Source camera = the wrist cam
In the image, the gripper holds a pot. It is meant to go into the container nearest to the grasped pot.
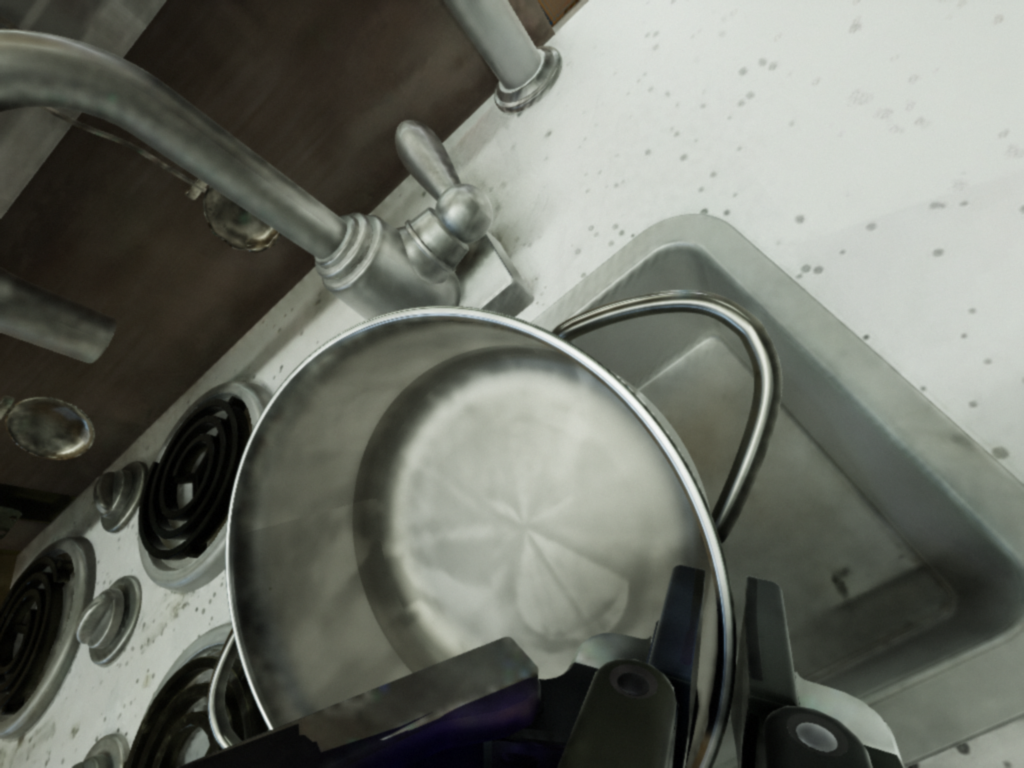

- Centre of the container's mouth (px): (546, 547)
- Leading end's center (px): (526, 526)
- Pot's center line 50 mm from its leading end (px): (450, 576)
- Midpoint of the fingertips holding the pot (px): (719, 618)
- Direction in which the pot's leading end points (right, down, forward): [0.40, 0.00, 0.92]
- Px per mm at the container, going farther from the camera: 2.3
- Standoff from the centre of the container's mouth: 26 mm
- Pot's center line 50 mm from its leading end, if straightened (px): (427, 496)
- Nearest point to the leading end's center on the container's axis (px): (508, 538)
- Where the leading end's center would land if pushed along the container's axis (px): (562, 537)
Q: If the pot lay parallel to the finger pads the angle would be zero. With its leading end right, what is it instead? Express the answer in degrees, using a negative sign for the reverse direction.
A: 1
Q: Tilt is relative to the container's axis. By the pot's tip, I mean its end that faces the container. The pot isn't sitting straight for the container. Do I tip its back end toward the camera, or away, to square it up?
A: Away
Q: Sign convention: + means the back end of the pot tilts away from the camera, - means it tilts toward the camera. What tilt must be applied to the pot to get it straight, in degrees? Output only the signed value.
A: +14
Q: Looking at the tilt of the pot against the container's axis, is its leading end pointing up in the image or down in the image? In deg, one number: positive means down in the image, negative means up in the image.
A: -20
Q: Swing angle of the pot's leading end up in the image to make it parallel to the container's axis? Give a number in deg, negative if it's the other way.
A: -20
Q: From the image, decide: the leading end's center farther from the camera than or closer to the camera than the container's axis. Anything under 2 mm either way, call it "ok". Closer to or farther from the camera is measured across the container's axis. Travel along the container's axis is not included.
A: Closer
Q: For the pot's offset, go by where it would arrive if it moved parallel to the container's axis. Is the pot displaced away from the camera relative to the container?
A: No
